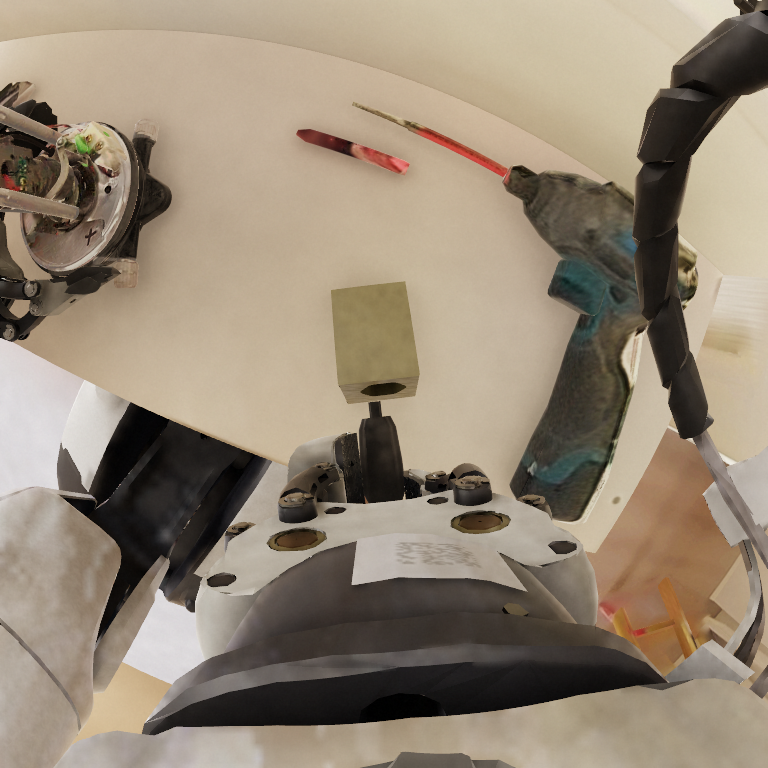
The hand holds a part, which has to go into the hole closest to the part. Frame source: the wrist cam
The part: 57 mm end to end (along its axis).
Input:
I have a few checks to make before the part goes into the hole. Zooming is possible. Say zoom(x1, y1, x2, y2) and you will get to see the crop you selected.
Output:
zoom(260, 330, 470, 540)
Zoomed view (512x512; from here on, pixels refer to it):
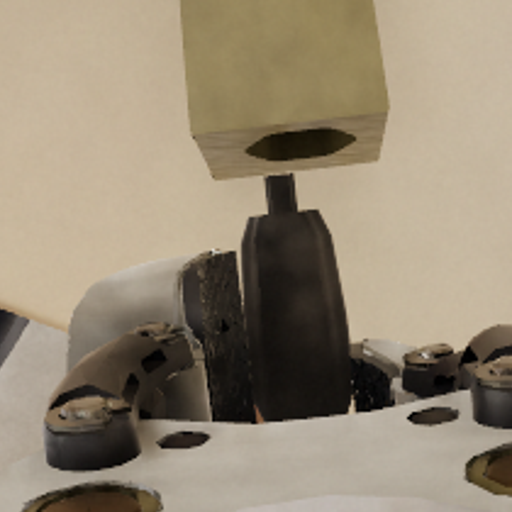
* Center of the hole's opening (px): [300, 145]
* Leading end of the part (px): [278, 175]
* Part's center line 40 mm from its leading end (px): [303, 388]
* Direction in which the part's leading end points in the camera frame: [-0.11, -0.99, 0.08]
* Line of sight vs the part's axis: 88°
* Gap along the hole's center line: 5.6 mm
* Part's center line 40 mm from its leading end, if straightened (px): [303, 392]
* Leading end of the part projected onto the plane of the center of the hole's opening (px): [275, 146]
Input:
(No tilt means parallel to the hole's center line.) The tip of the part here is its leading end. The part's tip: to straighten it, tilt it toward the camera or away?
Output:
Away, by 12°.
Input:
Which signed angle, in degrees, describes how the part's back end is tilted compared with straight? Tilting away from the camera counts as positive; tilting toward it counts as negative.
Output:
+12°
